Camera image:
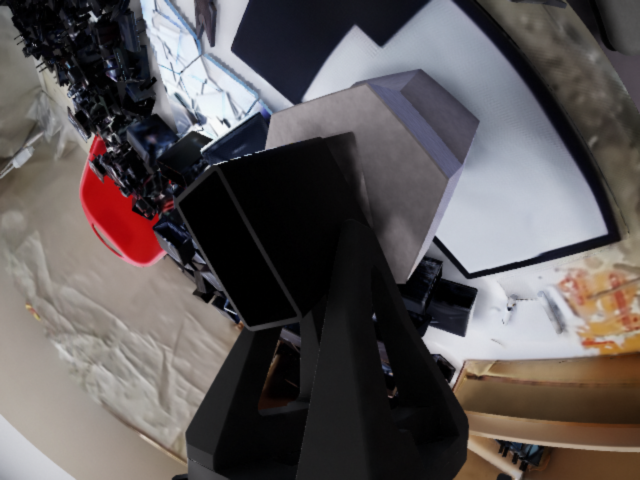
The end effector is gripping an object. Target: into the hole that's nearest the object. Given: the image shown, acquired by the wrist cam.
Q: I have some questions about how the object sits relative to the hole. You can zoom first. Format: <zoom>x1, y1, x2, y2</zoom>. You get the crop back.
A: <zoom>170, 70, 430, 330</zoom>
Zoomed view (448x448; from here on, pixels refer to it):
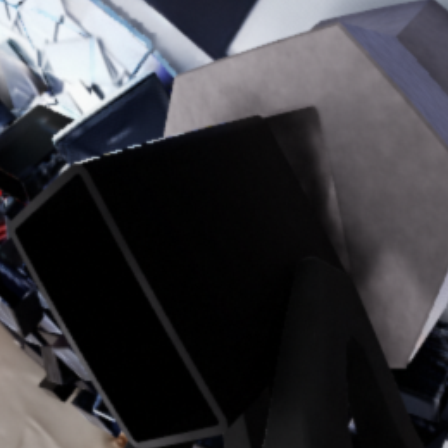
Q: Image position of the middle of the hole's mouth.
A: (285, 213)
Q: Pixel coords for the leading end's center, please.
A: (269, 222)
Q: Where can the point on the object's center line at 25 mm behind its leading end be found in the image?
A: (204, 261)
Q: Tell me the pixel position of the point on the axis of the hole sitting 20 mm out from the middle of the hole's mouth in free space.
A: (235, 236)
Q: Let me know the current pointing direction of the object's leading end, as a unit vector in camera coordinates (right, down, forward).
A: [0.48, -0.38, 0.79]
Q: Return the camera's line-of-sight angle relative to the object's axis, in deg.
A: 32
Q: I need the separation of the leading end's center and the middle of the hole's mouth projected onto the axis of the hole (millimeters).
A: 3.0
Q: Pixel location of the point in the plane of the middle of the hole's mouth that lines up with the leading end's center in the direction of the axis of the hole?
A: (275, 219)
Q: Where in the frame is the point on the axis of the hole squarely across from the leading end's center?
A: (279, 216)
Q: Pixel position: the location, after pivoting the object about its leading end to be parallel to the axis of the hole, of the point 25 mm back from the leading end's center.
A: (200, 253)
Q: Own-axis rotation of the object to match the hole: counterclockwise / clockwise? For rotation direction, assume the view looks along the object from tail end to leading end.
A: Clockwise
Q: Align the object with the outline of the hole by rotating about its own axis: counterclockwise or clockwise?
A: Clockwise
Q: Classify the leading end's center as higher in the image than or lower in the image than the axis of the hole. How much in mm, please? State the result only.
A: 0.2 mm lower
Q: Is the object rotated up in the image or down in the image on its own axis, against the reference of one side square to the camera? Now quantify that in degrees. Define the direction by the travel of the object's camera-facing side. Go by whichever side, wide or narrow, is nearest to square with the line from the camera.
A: 3° down
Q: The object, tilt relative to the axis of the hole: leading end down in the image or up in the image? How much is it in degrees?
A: 4° up
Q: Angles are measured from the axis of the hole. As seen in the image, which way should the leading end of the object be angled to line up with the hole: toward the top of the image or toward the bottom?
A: bottom
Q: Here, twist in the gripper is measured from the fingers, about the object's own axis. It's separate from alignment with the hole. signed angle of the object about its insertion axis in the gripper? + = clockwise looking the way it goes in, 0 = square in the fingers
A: -5°
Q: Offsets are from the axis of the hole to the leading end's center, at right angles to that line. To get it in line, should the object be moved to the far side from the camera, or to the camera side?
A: To the camera side, 2.9 mm.
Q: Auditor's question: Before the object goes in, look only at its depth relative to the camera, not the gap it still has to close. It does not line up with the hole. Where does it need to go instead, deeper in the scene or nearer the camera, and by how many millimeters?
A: Nearer the camera, 2.9 mm
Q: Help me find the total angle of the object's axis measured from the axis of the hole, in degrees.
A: 4
